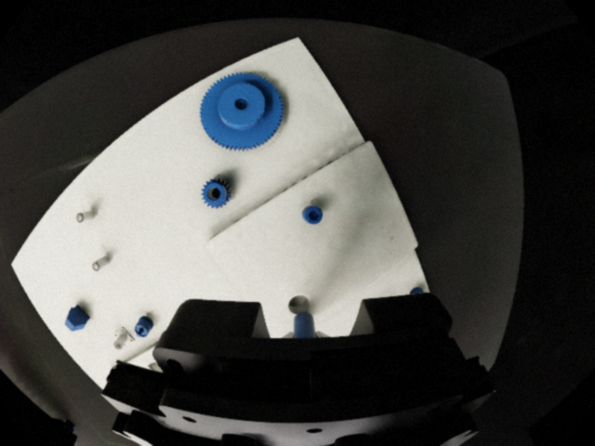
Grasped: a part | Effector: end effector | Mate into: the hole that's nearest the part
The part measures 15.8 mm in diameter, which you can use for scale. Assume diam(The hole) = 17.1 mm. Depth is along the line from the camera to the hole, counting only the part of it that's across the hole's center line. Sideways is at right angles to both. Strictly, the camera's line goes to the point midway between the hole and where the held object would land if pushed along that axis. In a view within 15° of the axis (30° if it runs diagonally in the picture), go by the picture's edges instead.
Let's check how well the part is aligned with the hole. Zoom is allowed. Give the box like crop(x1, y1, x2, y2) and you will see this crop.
crop(240, 260, 340, 360)
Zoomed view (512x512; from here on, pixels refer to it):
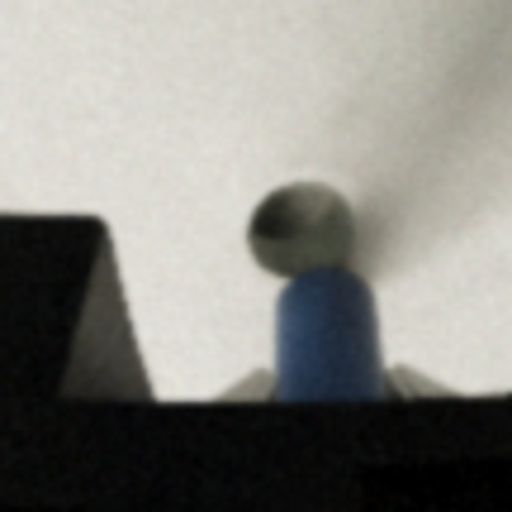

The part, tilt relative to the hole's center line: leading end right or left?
right

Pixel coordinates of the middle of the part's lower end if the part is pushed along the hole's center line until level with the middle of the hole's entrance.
(314, 284)

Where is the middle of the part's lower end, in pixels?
(326, 308)

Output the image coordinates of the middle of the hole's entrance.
(302, 231)

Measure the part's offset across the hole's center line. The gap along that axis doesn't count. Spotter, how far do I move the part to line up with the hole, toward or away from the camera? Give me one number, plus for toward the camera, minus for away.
+9.9 mm

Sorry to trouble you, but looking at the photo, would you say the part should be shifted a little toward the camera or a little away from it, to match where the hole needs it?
toward

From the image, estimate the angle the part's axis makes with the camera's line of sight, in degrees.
31

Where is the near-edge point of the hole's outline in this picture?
(280, 187)

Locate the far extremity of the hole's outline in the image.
(322, 272)

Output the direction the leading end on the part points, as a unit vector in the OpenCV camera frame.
[0.00, -0.14, 0.99]

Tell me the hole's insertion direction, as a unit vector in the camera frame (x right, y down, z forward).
[-0.22, -0.13, 0.97]

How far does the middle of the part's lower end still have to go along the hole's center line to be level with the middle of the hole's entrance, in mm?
7.9 mm

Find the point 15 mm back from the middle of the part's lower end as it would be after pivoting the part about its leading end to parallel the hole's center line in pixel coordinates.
(351, 360)

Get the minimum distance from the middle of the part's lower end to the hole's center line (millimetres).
10.1
